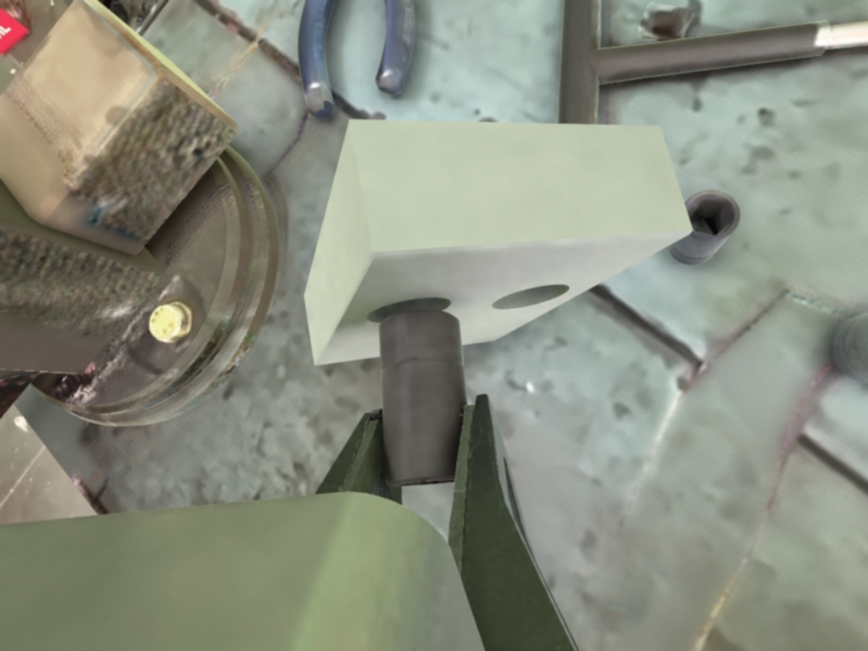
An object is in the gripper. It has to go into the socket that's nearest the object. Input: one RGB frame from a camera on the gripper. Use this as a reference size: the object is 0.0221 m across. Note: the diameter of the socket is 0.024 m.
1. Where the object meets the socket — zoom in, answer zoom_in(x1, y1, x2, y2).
zoom_in(220, 170, 560, 510)
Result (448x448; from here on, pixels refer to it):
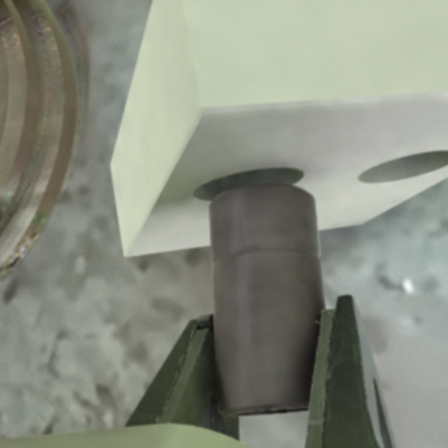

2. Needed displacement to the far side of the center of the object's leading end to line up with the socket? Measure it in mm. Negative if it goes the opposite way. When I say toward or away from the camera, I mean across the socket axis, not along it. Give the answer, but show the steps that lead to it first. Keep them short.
Leading end at [261, 200], socket at [248, 185]
Gap along the axis ≈ 4.3 mm
Pushed straight in, it lands at [258, 180]
Its miss has a component of 2.6 px to the near side
Scale that way ≈ 1.12 px/mm
Offset = 2.6 / 1.12 = 2.3 mm
Answer: 2.3

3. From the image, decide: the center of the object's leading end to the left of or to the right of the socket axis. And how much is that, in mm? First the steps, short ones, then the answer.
Leading end at [261, 200], socket at [248, 185]
Gap along the axis ≈ 4.3 mm
Pushed straight in, it lands at [258, 180]
Its miss has a component of 9.8 px right
Scale that way ≈ 4.73 px/mm
Offset = 9.8 / 4.73 = 2.1 mm
Answer: Right, 2.1 mm

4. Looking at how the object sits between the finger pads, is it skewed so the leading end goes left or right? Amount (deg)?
0°

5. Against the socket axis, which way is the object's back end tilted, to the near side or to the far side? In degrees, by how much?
Near side, 8°

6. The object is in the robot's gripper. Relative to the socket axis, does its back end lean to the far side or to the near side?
Near side
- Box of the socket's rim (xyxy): [192, 167, 304, 201]
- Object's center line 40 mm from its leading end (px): [275, 398]
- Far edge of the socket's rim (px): [251, 197]
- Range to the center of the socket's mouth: 14.7 cm
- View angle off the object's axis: 70°
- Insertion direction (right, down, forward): [-0.19, -0.96, 0.20]
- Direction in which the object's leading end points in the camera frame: [-0.08, -0.94, 0.33]
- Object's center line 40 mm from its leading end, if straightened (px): [299, 395]
